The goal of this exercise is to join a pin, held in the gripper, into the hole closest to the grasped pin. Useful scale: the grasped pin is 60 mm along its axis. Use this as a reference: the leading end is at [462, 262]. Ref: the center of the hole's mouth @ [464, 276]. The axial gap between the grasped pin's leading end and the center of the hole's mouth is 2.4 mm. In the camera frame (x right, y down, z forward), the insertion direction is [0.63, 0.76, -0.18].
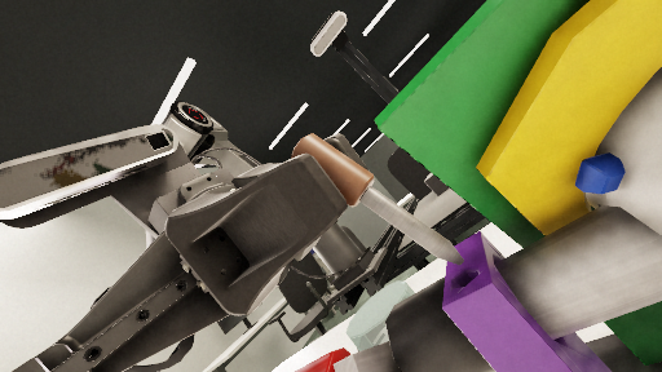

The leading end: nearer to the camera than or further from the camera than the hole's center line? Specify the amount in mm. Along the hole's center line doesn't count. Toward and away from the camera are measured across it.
2.6 mm further

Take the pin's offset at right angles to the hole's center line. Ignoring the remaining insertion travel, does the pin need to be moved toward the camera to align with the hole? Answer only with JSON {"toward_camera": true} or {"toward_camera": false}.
{"toward_camera": true}

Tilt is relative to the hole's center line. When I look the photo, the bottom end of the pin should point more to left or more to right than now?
left

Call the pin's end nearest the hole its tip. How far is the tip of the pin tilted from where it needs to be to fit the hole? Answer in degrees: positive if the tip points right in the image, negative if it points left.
+14°
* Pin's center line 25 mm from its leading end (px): [388, 210]
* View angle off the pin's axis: 71°
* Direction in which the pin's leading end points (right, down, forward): [0.79, 0.58, -0.22]
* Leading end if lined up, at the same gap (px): [458, 269]
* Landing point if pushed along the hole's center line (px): [468, 269]
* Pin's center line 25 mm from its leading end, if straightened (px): [402, 195]
